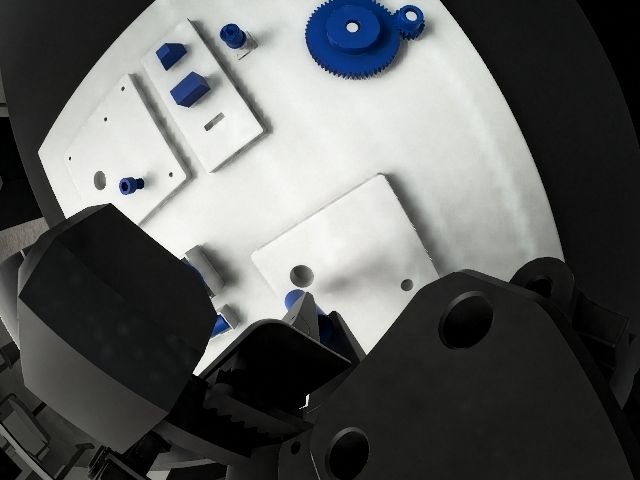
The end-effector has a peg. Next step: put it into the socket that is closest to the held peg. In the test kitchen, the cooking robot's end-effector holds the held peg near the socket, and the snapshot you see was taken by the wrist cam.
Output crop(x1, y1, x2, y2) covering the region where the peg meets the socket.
crop(250, 240, 350, 340)
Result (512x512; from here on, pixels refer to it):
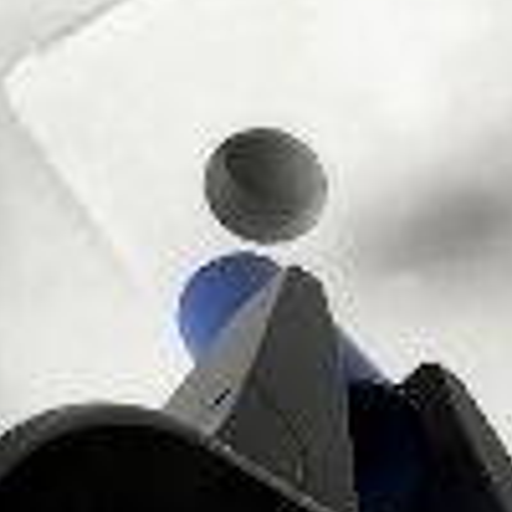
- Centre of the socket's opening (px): (266, 187)
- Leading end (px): (239, 312)
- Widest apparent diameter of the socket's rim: 125 px
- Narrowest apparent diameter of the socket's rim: 113 px
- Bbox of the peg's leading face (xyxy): [175, 251, 301, 373]
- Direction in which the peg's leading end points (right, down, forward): [-0.29, -0.09, 0.95]
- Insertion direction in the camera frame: [0.08, -0.27, 0.96]
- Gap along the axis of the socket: 18 mm
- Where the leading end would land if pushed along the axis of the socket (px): (260, 250)

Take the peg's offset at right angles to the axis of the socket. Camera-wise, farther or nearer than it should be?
Farther

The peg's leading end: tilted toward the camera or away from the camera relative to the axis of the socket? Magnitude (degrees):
17 degrees away
